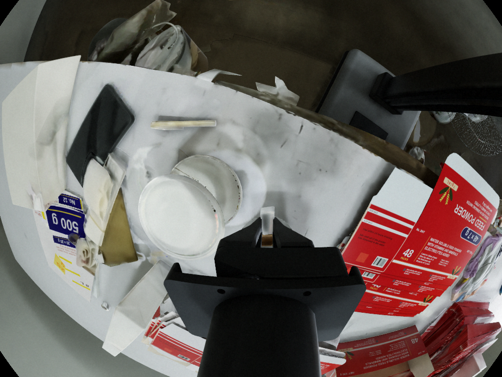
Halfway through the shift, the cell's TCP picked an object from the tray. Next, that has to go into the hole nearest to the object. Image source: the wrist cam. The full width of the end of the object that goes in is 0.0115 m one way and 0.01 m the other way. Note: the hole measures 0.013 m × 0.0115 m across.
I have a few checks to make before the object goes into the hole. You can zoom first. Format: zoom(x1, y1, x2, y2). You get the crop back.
zoom(220, 170, 320, 270)
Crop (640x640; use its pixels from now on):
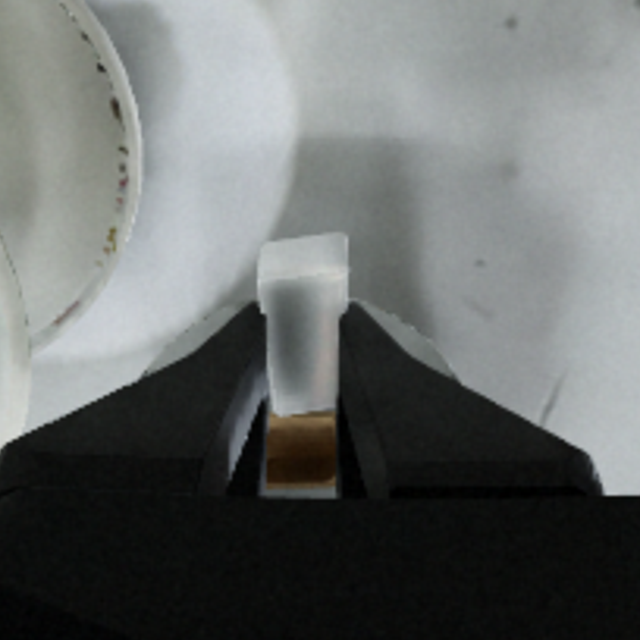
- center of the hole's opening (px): (295, 450)
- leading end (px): (304, 397)
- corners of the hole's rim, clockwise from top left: (256, 418), (336, 417), (335, 482), (253, 483)
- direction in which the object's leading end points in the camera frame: [0.07, 0.86, 0.51]
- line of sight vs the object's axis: 47°
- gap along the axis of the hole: 18.5 mm
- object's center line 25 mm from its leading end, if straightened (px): (294, 316)
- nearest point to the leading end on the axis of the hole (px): (288, 401)
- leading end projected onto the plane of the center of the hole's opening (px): (310, 446)
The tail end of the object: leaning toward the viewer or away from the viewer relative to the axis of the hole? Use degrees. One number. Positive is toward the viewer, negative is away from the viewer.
-21
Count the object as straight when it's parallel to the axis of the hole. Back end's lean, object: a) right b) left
a
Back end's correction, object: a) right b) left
b
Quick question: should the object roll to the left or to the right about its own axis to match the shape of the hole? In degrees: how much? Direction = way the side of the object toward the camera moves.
left, 2°
